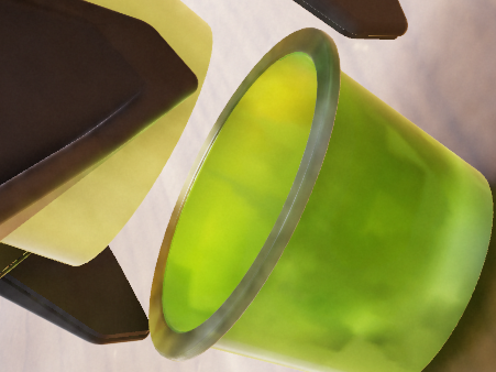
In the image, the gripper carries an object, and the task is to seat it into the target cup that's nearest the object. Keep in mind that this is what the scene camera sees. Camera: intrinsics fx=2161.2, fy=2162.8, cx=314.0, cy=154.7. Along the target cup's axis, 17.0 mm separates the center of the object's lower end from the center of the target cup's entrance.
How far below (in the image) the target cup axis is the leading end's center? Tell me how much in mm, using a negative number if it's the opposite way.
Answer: 0
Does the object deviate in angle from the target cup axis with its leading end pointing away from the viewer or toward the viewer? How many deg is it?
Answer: Toward, 1 deg
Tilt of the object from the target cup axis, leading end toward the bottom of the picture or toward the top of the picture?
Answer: Down
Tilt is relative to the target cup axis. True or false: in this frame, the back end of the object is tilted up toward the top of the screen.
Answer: True
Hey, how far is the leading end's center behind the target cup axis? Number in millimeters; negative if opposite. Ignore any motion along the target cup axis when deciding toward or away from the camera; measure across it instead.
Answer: 0
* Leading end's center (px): (139, 143)
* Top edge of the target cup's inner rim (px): (300, 52)
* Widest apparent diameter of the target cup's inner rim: 305 px
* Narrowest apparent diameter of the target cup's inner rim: 91 px
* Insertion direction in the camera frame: [0.85, 0.41, 0.32]
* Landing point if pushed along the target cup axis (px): (234, 188)
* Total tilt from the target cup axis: 4 deg
